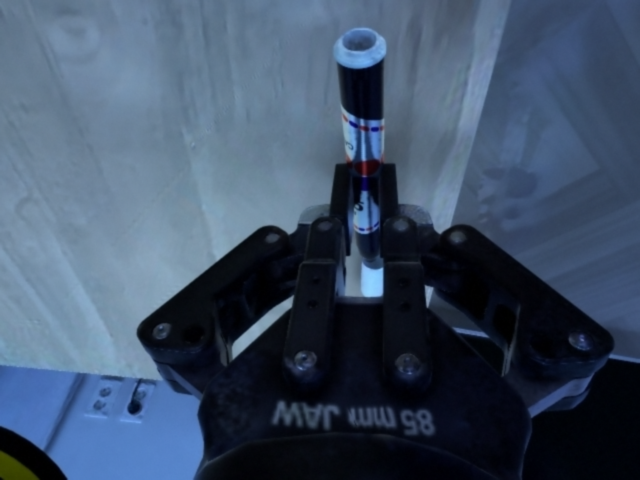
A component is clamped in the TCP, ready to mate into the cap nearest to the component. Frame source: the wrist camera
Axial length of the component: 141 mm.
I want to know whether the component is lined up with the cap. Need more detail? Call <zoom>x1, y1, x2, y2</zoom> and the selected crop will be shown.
<zoom>320, 200, 420, 300</zoom>
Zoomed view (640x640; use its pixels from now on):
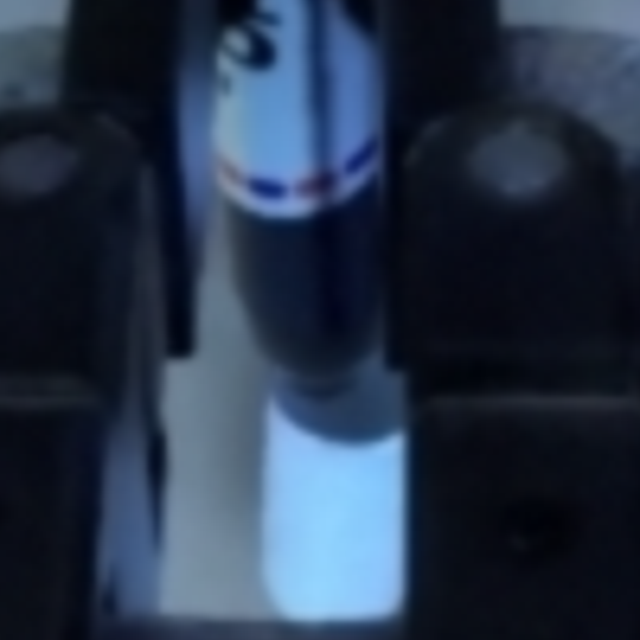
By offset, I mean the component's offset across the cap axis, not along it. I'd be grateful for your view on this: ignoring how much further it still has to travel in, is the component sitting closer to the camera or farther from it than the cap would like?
closer
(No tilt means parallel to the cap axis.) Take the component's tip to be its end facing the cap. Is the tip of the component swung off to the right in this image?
Yes.
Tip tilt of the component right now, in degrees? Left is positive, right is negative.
-3°
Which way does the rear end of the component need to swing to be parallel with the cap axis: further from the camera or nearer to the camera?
Further
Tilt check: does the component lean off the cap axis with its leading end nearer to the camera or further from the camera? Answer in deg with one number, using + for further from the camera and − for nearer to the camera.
14
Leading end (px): (321, 393)
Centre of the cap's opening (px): (349, 385)
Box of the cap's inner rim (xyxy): [271, 328, 428, 444]
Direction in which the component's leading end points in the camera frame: [0.12, 0.52, 0.85]
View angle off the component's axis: 29°
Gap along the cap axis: 1.7 mm
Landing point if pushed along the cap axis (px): (320, 406)
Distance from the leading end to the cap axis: 3.7 mm
